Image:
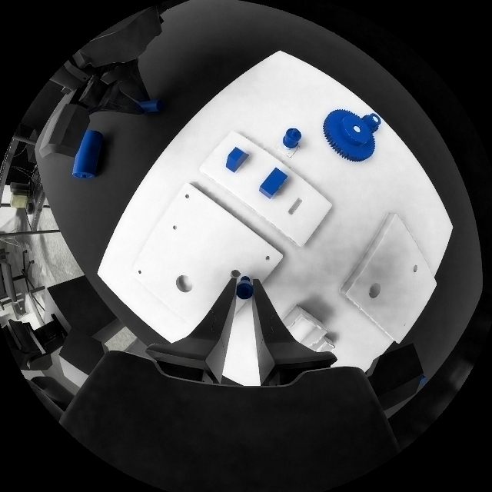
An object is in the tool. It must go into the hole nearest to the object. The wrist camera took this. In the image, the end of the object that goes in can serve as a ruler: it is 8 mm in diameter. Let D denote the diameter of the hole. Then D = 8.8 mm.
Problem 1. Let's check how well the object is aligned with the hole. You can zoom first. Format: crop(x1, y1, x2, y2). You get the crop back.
crop(200, 240, 300, 340)
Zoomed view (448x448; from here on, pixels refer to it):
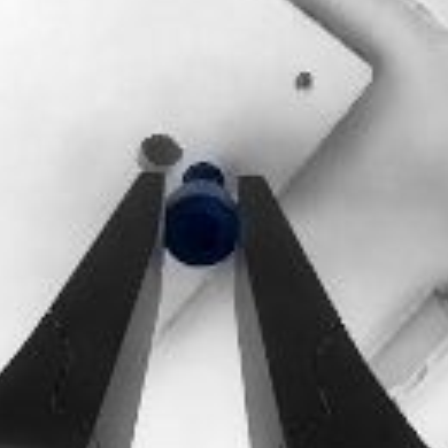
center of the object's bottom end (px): (203, 181)
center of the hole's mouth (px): (160, 157)
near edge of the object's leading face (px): (207, 161)
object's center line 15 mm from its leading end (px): (201, 206)
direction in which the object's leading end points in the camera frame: [0.01, -0.10, 1.00]
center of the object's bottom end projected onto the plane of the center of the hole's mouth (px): (203, 174)
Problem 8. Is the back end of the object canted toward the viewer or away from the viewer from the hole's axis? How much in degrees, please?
0 degrees
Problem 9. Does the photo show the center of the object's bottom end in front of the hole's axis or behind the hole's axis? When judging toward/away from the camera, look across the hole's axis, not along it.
behind
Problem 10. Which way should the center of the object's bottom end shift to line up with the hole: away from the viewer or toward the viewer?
toward
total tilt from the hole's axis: 1 degree
